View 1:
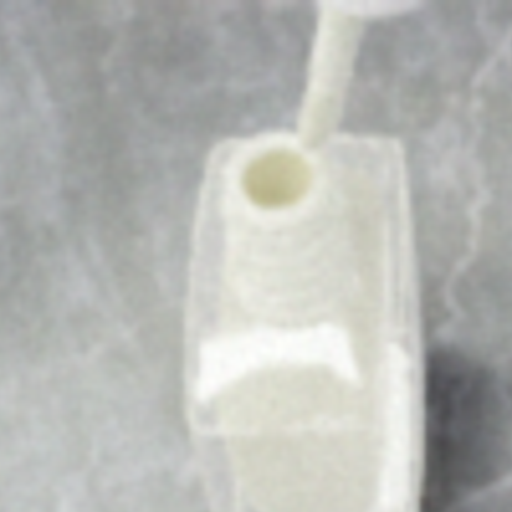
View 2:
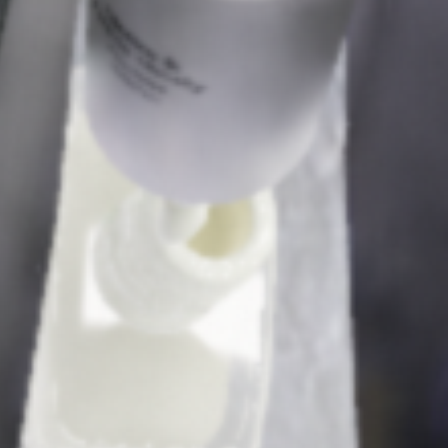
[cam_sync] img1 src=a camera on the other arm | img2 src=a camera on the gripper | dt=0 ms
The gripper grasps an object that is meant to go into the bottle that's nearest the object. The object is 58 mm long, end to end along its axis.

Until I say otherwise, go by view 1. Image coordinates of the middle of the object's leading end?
(313,144)
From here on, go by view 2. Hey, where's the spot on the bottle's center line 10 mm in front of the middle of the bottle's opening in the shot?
(262,178)
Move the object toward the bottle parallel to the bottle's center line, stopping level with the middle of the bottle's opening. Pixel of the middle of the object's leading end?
(172,237)
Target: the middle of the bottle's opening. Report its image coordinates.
(215,216)
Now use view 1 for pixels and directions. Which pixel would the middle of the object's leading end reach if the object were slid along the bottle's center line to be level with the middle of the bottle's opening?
(315,156)
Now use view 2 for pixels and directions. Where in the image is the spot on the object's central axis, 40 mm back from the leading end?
(216,11)
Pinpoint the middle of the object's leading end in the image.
(179,231)
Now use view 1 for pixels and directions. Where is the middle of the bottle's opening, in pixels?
(277,177)
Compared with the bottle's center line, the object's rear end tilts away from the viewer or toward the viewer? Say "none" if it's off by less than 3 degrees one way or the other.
Toward
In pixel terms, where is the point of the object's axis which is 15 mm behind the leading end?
(338,36)
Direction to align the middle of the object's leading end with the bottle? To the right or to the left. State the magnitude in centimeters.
Left, 0.39 cm
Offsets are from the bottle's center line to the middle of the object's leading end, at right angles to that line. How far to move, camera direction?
1.4 mm toward the camera.
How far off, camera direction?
1.4 mm too far from the camera.
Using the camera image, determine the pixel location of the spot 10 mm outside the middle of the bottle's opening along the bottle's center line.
(260,105)
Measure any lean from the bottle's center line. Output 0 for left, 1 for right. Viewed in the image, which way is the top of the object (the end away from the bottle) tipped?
1
